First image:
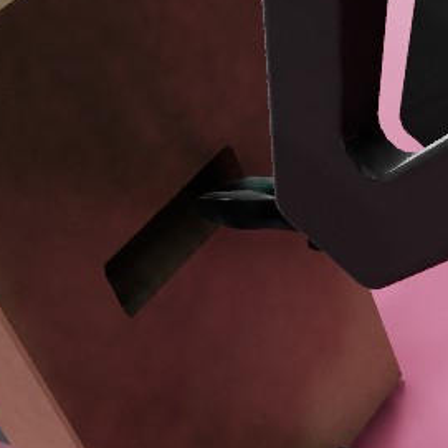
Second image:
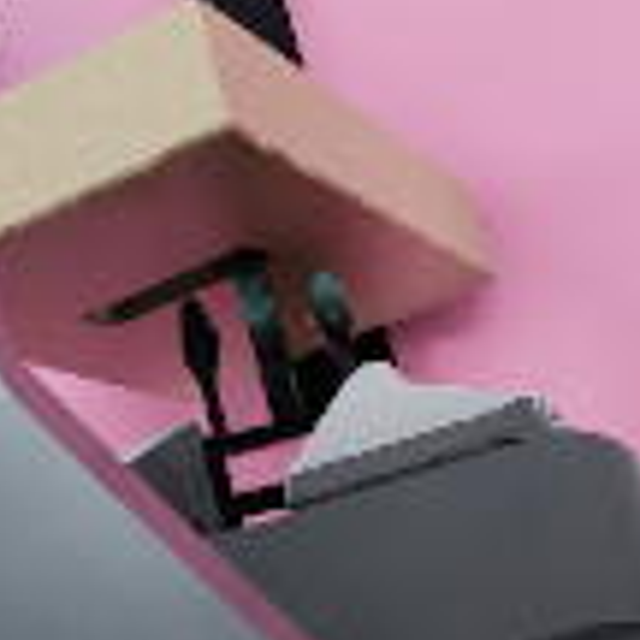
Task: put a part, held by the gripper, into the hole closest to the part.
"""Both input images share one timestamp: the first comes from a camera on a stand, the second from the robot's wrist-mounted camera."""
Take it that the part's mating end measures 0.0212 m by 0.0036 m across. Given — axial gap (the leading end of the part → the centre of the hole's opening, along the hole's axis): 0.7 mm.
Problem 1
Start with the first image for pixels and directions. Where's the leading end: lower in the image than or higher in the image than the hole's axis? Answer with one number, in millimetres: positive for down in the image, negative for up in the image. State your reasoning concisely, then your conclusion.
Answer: Leading end at (235, 191), hole at (181, 228)
Gap along the axis ≈ 0.7 mm
Pushed straight in, it lands at (231, 191)
Its miss has a component of 41.0 px up in the image
Scale that way ≈ 8.18 px/mm
Offset = 41.0 / 8.18 = 5.0 mm
=> -5.0
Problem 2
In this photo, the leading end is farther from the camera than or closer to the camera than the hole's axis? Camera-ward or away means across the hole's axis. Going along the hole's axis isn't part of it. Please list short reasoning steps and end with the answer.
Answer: The first image: leading end at (235, 191), hole at (181, 228)
The second image: leading end at (248, 266), hole at (175, 288)
Let g be the gap along the axis, d the offset away from the first image's camera, and s the offset downward in the first image
s ≈ -5.0 mm
In the first image it looks 6.3 mm out along the axis: 0.72 g + 0.7 d + 0.02 s = 6.3
In the second image it looks 9.5 mm across the axis (right is positive): 0.97 d - 0.22 s = 9.5
Solving: g = 0.5 mm, d = 8.7 mm
=> Farther
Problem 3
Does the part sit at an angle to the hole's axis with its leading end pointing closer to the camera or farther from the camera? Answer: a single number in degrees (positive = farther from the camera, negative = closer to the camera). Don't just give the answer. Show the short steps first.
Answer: Leading end at (235, 191)
10 mm back along its center line: (298, 196)
If it were straight, that would be at (298, 195)
The difference has a component of 0.6 px closer to the camera
At about 5.26 px/mm, that's 0.6 / 5.26 = 0.1 mm
Its tail end leans asin(0.1 / 10) = 1° that way, so its leading end points farther from the camera
=> 1
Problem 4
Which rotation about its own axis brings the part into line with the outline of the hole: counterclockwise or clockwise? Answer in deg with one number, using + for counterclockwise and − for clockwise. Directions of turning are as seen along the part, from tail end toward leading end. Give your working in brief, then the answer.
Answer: Across its leading end, its midline runs from (234, 178) to (237, 205)
Matched to the hole, that would run from (231, 180) to (240, 202)
So it's rolled about 24° clockwise
=> 24
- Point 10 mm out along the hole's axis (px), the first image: (243, 234)
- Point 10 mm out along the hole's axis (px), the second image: (194, 362)
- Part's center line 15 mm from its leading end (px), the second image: (278, 380)
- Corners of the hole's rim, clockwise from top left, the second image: (76, 319), (247, 244), (276, 257), (109, 329)
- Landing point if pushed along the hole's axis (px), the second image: (247, 262)
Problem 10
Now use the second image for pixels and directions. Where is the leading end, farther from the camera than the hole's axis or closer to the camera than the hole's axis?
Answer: Closer
